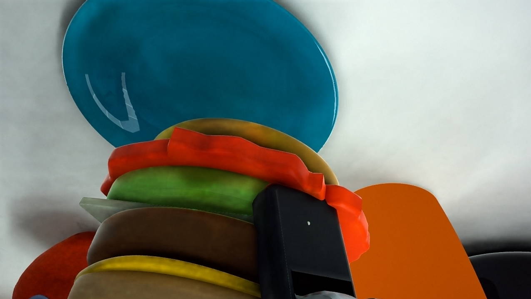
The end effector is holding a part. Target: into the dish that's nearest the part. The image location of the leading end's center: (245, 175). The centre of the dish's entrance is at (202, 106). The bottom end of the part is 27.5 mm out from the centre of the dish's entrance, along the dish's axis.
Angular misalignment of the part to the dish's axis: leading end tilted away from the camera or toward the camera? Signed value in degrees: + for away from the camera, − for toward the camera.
-4.6
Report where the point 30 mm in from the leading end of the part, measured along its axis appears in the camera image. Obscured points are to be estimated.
(221, 264)
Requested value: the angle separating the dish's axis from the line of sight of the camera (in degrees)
46.1°
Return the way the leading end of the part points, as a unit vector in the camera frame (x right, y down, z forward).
[0.19, -0.79, 0.58]
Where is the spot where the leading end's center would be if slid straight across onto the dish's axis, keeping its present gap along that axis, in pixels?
(185, 165)
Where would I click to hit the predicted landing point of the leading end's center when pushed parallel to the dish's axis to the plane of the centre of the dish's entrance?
(254, 115)
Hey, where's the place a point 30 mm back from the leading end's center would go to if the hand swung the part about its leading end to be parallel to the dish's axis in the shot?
(231, 263)
